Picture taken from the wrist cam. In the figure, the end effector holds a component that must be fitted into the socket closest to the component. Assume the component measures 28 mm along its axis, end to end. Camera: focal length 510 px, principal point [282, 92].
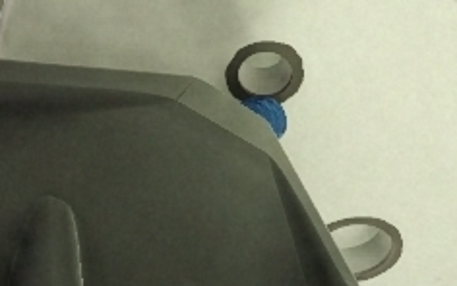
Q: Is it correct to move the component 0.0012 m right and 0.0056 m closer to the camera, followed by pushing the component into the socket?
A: Not yet. Tilt the component's rear end 20 deg right and 26 deg farther from the camera, pivoting on its leading end. Then make that move, and guide it straight in.

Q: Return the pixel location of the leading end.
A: [262, 120]

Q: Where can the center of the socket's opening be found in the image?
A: [265, 75]

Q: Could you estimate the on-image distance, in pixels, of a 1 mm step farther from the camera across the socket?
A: 5.2

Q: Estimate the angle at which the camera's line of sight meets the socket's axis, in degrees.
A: 32 deg

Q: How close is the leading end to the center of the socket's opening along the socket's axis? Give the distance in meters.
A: 0.0045 m

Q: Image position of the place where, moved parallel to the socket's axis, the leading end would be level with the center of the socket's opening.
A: [261, 104]
